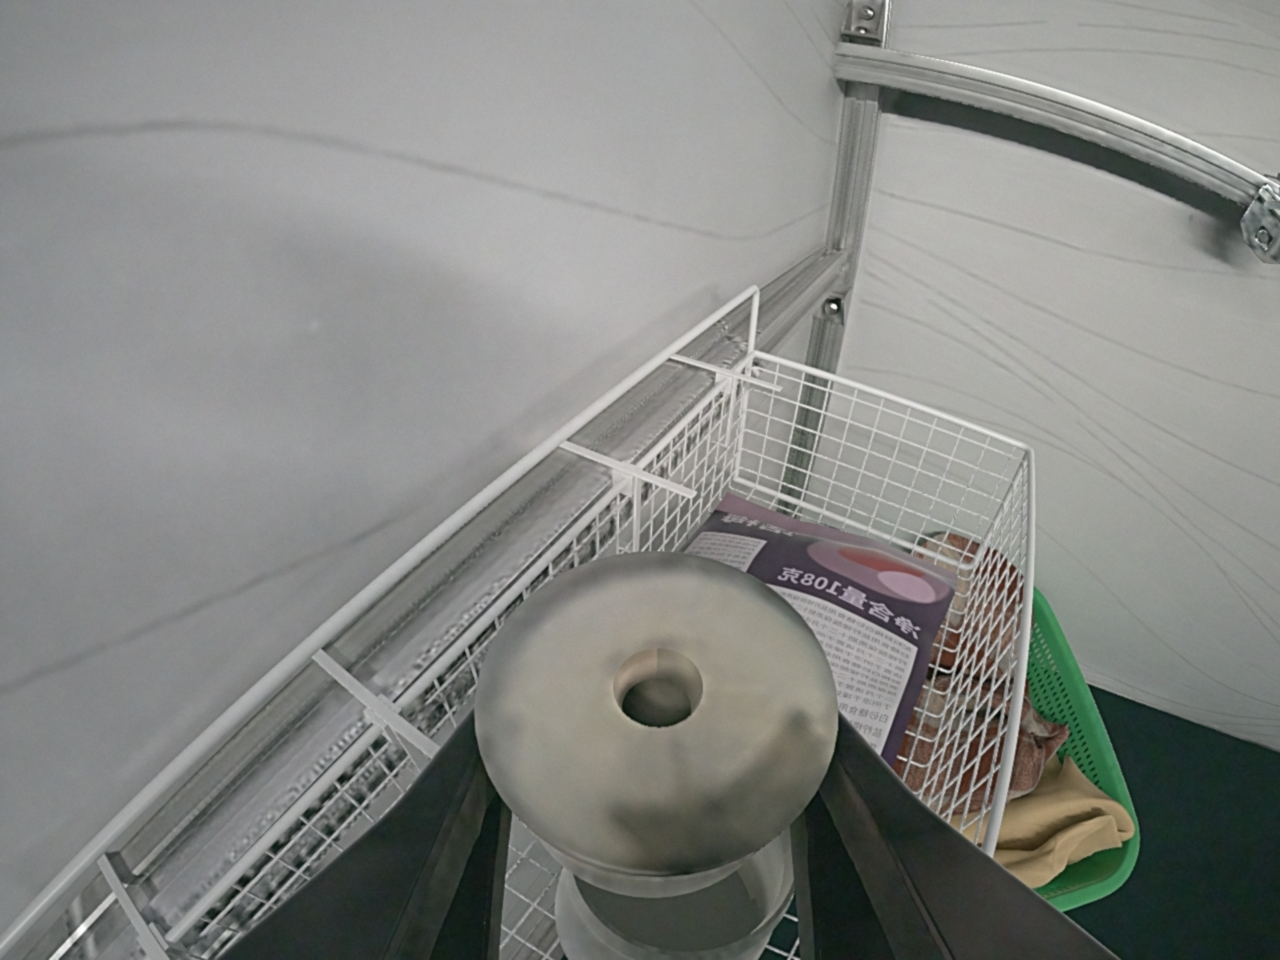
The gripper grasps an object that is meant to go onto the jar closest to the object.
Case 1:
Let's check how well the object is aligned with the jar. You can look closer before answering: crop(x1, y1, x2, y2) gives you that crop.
crop(450, 480, 930, 960)
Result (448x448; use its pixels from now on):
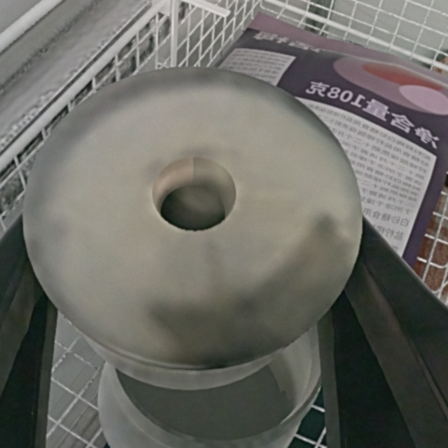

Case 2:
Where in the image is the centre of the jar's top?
(222, 340)

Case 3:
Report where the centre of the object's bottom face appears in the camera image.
(188, 268)

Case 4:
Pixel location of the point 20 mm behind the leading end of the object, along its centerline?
(191, 233)

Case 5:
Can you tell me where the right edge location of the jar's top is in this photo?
(331, 351)

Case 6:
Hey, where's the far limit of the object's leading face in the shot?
(208, 163)

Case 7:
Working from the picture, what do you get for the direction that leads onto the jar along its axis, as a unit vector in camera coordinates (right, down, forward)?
[-0.02, 0.78, 0.62]

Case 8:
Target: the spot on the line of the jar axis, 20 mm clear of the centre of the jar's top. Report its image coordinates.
(231, 310)

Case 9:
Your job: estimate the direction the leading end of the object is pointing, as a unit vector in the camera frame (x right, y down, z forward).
[0.00, 0.71, 0.70]

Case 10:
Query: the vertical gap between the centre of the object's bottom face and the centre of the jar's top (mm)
12.7 mm

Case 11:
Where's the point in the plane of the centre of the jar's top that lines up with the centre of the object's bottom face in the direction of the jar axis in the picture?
(186, 291)

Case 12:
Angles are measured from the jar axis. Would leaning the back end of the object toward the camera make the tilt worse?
Yes

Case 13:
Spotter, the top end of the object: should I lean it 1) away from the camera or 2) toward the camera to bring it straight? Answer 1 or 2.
1

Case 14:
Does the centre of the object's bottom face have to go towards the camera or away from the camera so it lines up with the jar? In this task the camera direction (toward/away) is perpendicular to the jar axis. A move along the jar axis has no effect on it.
Towards

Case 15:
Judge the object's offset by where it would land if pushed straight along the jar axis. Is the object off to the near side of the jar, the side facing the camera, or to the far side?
far
